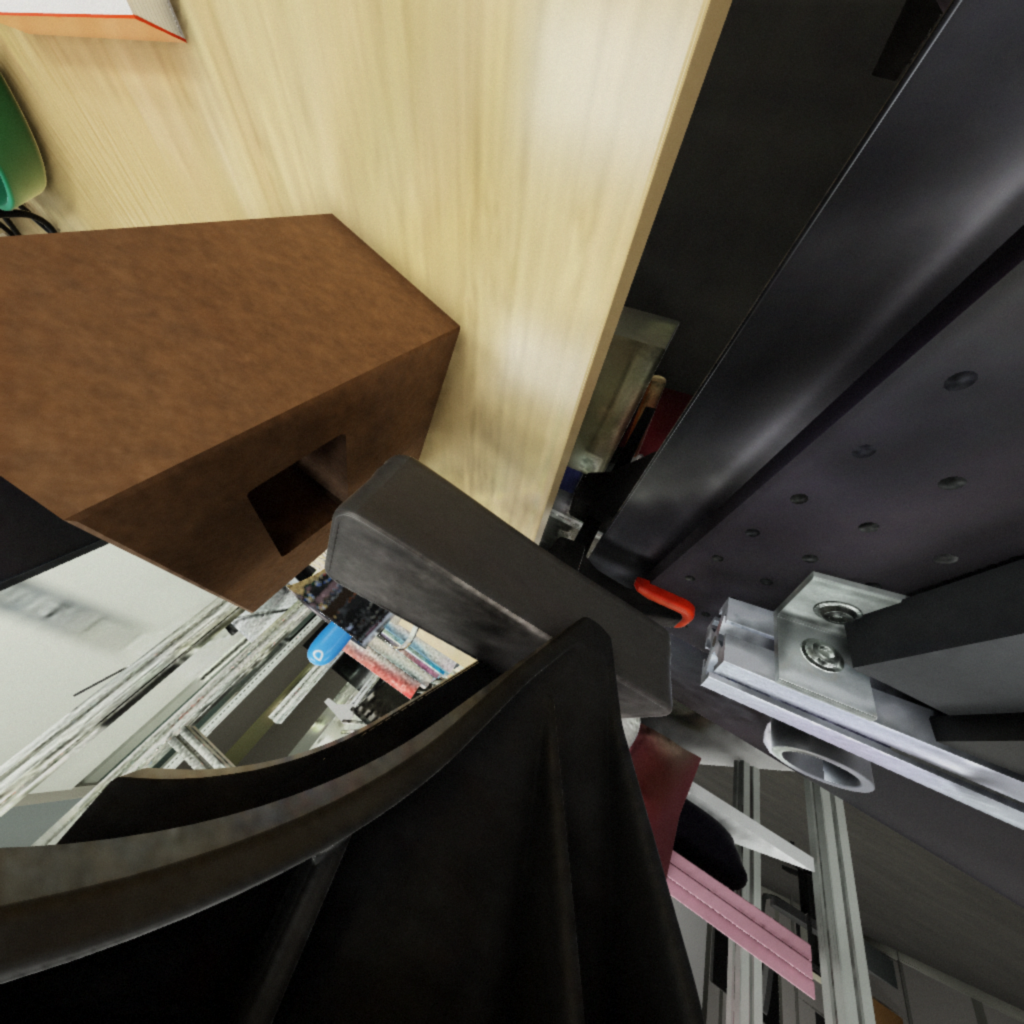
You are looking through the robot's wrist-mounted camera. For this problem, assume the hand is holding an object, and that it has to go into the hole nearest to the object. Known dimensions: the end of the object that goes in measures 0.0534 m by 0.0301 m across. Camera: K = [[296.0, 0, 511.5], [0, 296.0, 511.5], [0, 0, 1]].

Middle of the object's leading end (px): (354, 513)
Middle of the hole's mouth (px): (310, 503)
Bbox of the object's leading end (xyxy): [320, 453, 389, 564]
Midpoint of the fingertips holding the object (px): (550, 636)
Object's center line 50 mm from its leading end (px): (473, 587)
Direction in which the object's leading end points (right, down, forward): [-0.81, -0.56, -0.17]
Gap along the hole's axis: 14 mm
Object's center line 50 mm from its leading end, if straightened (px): (466, 600)
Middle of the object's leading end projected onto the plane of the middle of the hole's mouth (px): (320, 486)
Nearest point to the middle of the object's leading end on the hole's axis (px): (344, 529)

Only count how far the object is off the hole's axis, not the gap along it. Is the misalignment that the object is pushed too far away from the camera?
No

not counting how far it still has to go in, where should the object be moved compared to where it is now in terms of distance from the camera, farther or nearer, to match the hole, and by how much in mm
farther, 5 mm

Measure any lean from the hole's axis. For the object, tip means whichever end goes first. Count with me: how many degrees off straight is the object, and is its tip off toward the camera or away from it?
3 degrees, toward the camera.

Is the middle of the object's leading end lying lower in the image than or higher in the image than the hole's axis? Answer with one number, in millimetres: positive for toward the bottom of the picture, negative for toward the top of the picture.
-6

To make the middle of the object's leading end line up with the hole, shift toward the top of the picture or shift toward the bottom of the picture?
Down

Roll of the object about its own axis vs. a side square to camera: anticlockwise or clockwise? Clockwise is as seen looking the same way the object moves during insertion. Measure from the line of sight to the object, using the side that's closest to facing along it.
Clockwise

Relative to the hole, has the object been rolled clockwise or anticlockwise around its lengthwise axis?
Clockwise

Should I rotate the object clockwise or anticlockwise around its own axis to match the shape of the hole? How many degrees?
Anticlockwise, 9 degrees
